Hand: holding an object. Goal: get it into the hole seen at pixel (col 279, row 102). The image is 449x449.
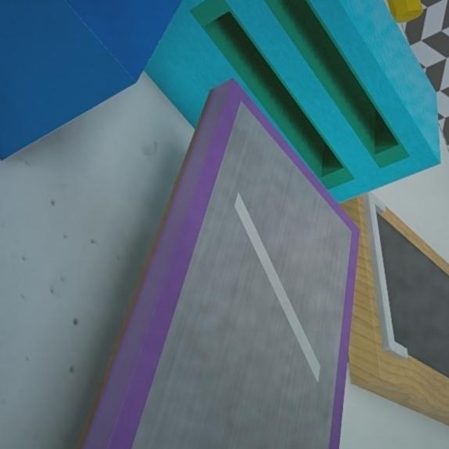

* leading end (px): [291, 165]
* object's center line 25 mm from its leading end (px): [279, 224]
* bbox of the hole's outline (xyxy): [204, 10, 344, 177]
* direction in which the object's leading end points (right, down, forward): [0.14, -0.73, 0.67]
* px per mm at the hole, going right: 2.9
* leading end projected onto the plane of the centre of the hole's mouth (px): [302, 106]

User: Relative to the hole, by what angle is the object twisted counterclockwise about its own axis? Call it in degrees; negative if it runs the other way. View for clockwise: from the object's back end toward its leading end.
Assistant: +1

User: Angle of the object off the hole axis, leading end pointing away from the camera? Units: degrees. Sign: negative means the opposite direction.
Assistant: -3
